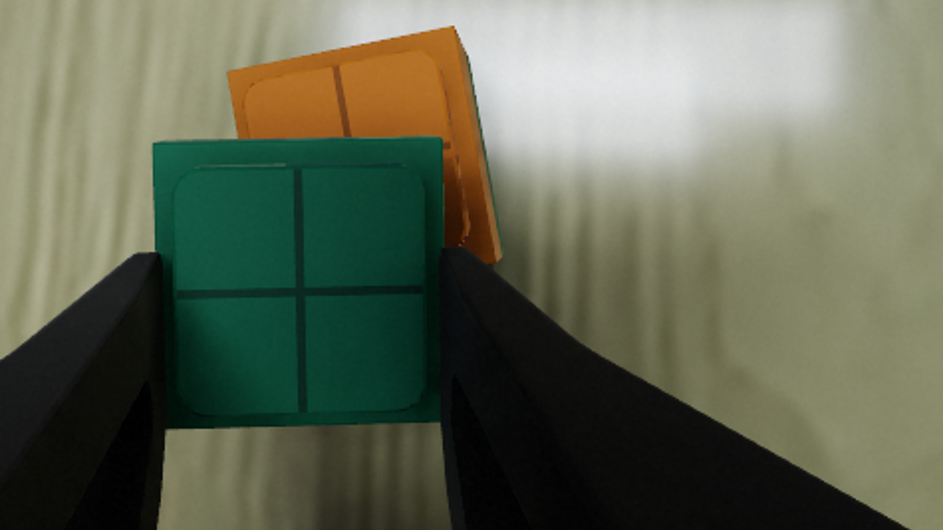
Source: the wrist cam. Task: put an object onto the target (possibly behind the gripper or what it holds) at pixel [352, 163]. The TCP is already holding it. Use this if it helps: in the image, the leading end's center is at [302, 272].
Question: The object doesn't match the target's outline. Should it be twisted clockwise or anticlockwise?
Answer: anticlockwise
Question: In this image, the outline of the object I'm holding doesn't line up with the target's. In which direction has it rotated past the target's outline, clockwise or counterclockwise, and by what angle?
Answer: Clockwise, 9°.
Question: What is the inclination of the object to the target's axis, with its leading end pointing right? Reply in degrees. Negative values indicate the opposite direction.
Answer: -12
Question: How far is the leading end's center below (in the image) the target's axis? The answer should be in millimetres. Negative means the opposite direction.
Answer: 13.5
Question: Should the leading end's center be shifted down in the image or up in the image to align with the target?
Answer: Up
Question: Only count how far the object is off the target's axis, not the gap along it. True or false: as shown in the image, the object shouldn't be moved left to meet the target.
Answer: True
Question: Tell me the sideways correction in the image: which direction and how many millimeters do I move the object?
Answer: Right, 3.6 mm
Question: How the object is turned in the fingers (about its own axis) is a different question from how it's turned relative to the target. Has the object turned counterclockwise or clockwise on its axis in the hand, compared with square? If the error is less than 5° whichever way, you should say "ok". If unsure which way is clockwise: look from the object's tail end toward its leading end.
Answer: ok
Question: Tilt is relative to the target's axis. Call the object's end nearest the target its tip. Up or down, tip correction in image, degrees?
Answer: Down 6°
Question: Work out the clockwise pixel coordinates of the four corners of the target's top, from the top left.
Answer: [236, 81], [436, 41], [472, 248], [270, 282]
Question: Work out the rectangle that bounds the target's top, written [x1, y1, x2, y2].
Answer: [236, 41, 472, 282]
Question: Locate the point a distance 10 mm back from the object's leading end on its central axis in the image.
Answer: [301, 285]
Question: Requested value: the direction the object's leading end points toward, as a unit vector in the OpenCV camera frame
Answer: [-0.04, -0.07, 1.00]
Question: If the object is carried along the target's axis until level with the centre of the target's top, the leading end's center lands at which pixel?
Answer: [325, 267]
